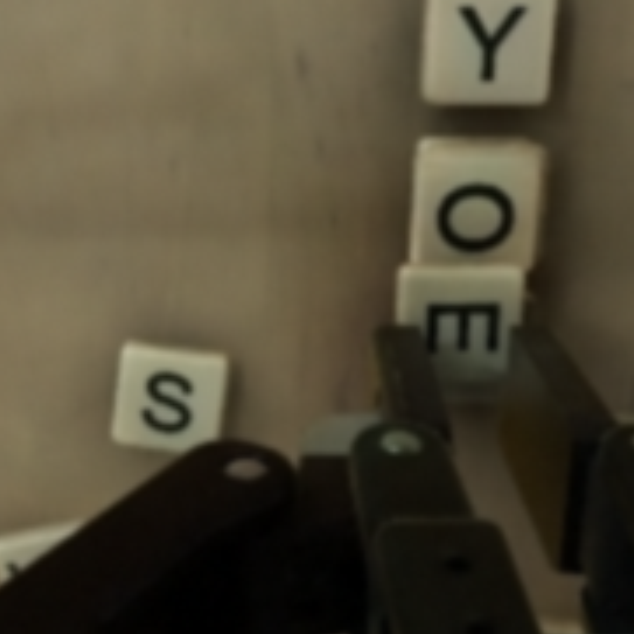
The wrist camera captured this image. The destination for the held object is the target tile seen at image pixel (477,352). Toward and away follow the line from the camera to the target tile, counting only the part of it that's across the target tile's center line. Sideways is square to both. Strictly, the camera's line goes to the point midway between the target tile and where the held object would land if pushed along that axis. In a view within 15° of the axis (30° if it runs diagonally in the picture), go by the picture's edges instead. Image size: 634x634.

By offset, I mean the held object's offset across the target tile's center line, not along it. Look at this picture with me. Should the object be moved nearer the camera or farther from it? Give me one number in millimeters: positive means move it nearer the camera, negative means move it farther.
-9.3 mm
